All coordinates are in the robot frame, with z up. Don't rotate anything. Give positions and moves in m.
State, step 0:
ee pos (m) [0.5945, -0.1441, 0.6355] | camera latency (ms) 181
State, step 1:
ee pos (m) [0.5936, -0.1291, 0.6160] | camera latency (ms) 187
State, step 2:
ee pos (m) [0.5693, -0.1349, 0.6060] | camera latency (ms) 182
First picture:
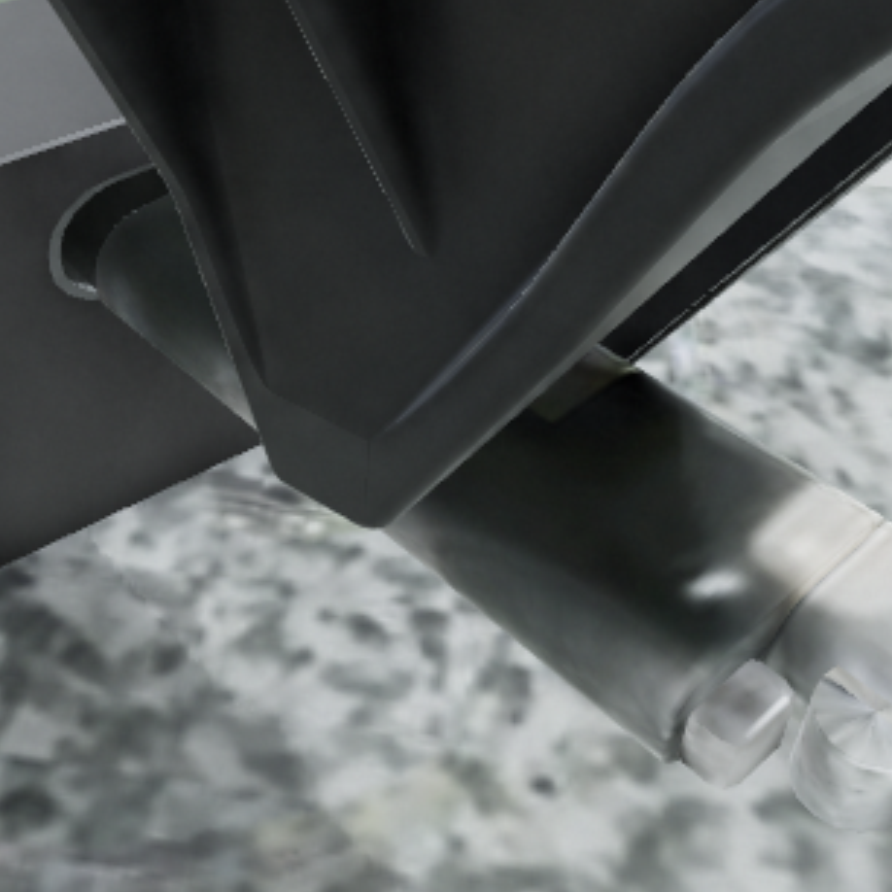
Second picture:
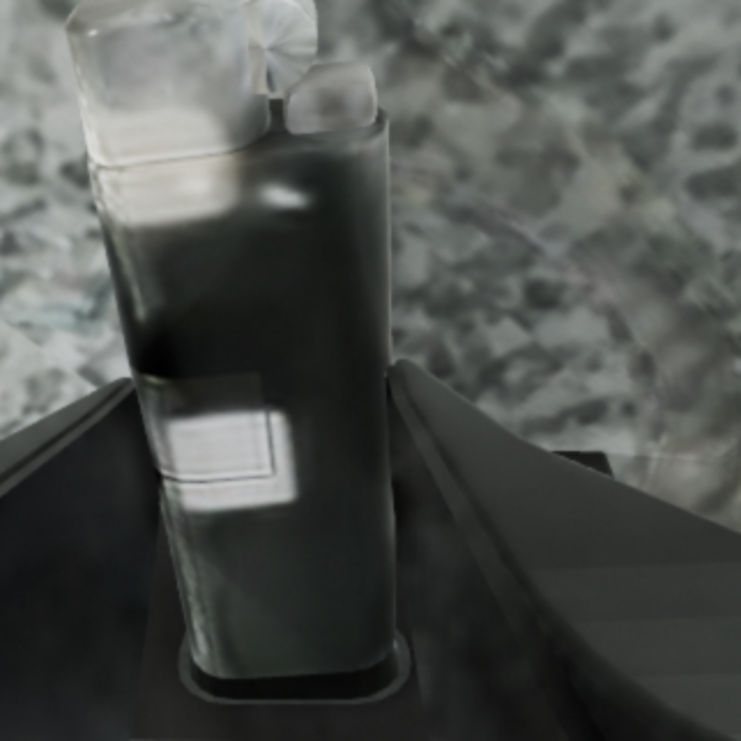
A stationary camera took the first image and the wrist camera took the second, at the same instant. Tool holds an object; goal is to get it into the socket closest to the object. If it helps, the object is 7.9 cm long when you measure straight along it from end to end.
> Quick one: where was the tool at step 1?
[0.5936, -0.1291, 0.6160]
